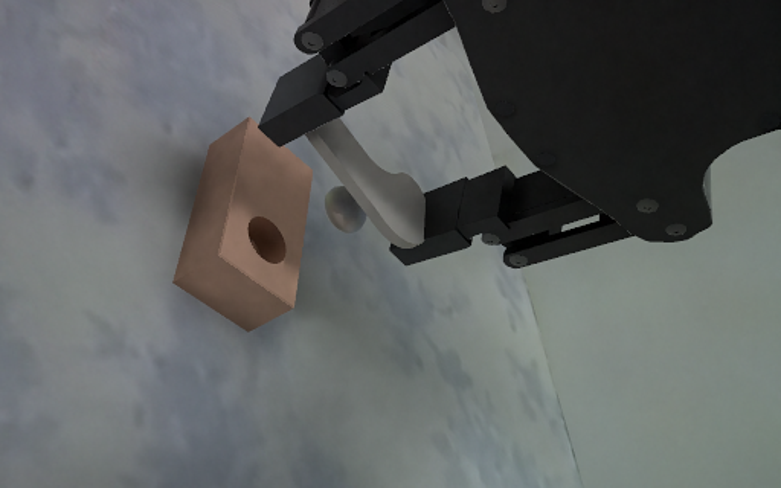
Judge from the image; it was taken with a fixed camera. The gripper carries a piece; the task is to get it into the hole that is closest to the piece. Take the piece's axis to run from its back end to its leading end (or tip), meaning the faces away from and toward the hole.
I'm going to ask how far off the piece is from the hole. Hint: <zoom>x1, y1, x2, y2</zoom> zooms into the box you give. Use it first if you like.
<zoom>200, 130, 440, 370</zoom>
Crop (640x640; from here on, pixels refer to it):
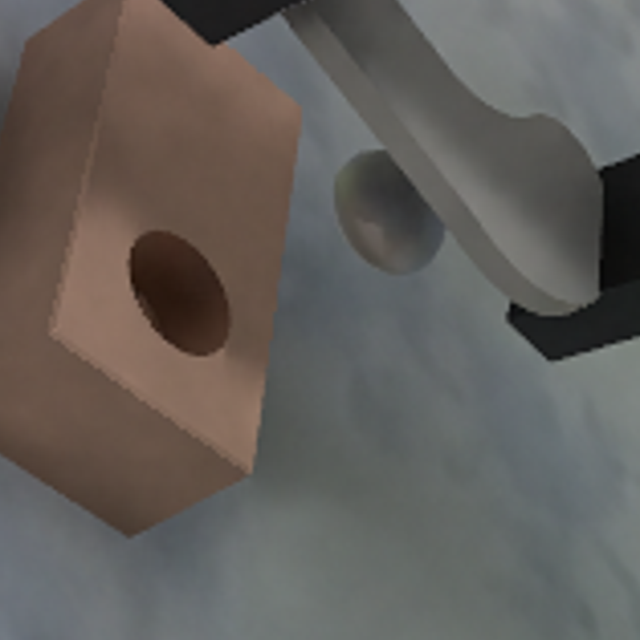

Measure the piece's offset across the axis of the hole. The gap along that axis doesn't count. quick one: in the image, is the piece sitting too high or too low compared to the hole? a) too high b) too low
b

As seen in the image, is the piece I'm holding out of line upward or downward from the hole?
downward

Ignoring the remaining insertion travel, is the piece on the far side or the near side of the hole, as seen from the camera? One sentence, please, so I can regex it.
It is on the near side.

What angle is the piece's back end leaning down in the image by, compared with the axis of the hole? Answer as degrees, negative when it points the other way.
0.5

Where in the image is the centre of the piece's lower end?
(359, 228)

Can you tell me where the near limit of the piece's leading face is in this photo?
(334, 244)

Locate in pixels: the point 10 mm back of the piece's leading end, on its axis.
(439, 183)

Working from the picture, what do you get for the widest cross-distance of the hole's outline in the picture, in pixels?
140

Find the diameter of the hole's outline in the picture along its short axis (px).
83

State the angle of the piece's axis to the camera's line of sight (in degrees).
58.7

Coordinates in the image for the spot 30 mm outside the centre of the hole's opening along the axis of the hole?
(403, 160)

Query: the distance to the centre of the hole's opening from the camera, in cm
23.2 cm

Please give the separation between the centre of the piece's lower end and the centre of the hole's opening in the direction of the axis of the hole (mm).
22.8

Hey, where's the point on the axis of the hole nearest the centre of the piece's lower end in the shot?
(347, 193)

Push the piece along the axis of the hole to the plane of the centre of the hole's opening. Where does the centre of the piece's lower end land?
(191, 327)
